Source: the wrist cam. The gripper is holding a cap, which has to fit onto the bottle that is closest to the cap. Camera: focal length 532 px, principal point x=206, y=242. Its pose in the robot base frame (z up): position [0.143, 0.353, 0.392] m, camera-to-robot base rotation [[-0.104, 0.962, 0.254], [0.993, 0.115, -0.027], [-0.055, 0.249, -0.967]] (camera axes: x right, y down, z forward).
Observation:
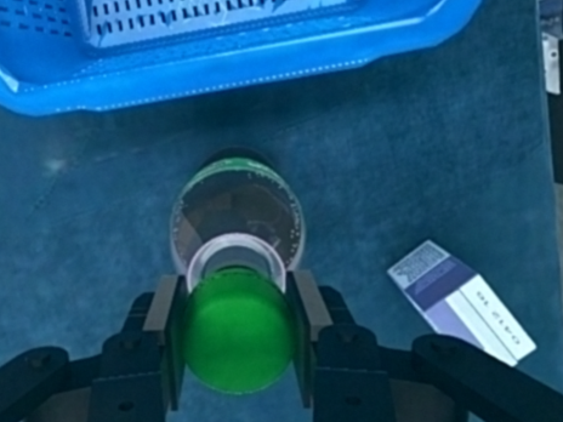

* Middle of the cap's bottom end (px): x=236, y=317
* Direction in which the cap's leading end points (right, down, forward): [0.03, -0.32, 0.95]
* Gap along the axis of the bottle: 11.1 mm
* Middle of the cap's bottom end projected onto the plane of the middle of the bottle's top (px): x=236, y=303
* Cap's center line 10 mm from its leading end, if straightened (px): x=236, y=332

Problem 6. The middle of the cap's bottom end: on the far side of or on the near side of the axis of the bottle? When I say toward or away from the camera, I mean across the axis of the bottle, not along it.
Far side

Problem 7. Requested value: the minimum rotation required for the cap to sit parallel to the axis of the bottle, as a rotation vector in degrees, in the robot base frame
[2, -4, 0]

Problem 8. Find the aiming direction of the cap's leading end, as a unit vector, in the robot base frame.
[-0.07, -0.03, -1.00]

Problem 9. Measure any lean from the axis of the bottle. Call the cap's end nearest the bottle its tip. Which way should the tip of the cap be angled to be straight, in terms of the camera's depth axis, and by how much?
Away from the camera, 4°

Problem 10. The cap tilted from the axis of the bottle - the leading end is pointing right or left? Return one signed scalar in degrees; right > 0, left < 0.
-1
